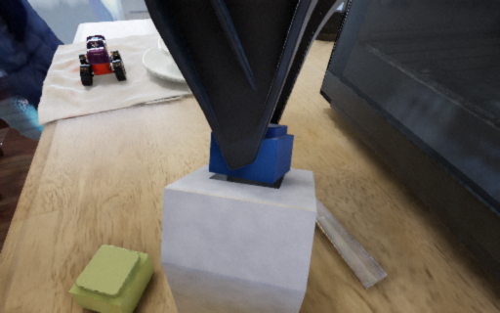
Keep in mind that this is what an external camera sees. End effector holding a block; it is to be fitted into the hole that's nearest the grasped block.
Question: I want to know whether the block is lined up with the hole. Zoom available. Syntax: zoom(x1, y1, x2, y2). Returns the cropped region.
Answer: zoom(190, 110, 340, 260)
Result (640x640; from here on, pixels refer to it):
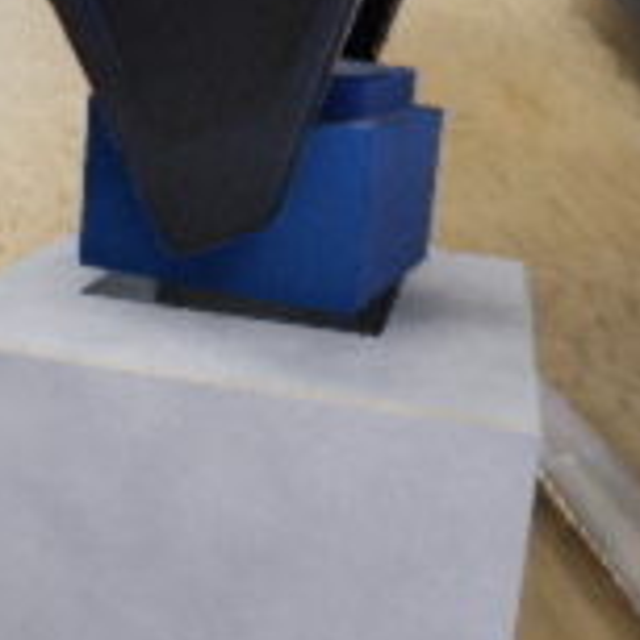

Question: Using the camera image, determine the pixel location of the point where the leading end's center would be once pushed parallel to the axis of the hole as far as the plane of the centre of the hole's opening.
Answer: (261, 280)

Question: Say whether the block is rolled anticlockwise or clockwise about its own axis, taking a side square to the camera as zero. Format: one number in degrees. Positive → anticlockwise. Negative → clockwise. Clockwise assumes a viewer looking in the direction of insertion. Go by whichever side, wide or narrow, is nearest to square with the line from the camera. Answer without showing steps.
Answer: -20

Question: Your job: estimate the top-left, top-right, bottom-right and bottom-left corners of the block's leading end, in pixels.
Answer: (76, 265), (196, 220), (427, 259), (352, 316)

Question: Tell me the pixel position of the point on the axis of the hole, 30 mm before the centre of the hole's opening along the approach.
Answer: (281, 26)

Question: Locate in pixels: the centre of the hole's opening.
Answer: (256, 280)

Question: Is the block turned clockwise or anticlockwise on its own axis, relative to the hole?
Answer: Clockwise

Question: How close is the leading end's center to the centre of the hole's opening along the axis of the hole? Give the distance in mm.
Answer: 2.3 mm

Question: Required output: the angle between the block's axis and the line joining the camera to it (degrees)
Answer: 77

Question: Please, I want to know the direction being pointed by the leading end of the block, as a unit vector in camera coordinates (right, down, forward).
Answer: [-0.08, 0.98, 0.18]

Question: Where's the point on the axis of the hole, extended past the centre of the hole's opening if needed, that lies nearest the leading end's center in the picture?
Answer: (258, 262)
